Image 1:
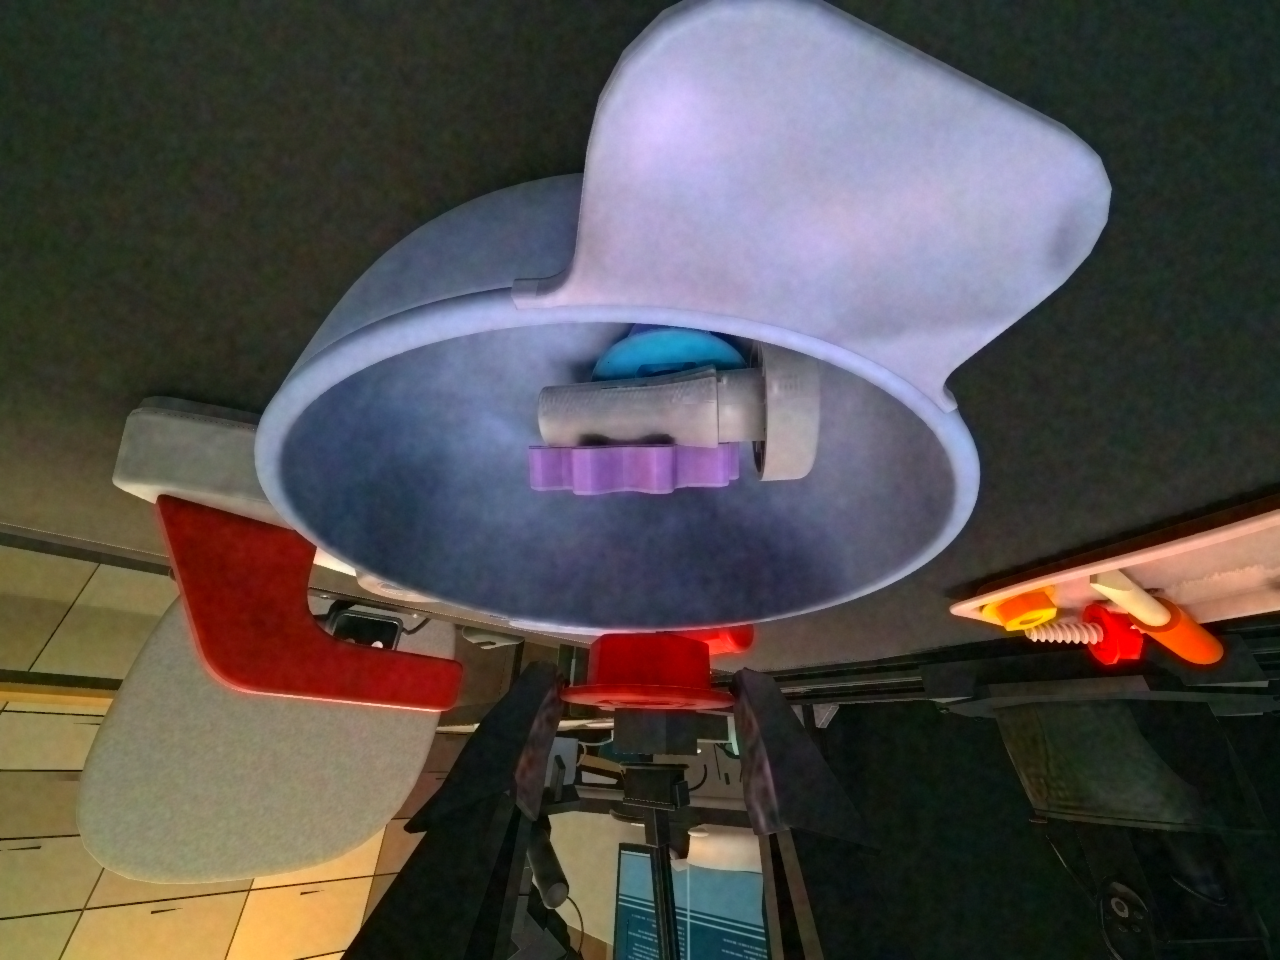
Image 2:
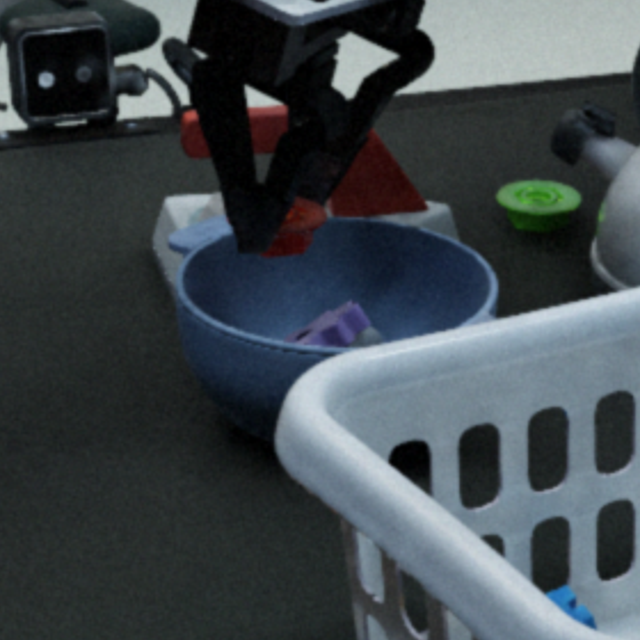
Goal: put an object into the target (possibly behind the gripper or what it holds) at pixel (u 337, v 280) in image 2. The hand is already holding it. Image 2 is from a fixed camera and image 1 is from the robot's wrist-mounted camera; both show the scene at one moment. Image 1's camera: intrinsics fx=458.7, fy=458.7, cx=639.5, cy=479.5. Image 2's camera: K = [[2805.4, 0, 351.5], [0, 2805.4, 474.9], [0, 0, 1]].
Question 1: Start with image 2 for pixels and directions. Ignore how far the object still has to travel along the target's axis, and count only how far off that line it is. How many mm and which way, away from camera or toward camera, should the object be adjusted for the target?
5.4 mm toward the camera.
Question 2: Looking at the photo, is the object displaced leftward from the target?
Yes
